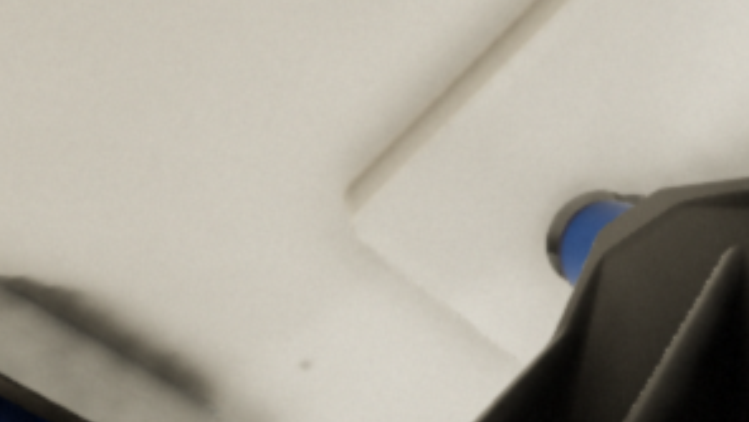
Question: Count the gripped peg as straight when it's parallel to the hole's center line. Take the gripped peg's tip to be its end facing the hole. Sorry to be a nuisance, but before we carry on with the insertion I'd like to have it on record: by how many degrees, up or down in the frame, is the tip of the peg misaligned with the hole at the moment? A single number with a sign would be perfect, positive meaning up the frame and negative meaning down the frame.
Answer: -13°

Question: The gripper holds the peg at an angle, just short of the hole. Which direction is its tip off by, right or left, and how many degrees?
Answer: Left, 6 degrees

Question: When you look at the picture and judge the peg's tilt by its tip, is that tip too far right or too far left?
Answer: The tip is too far left.
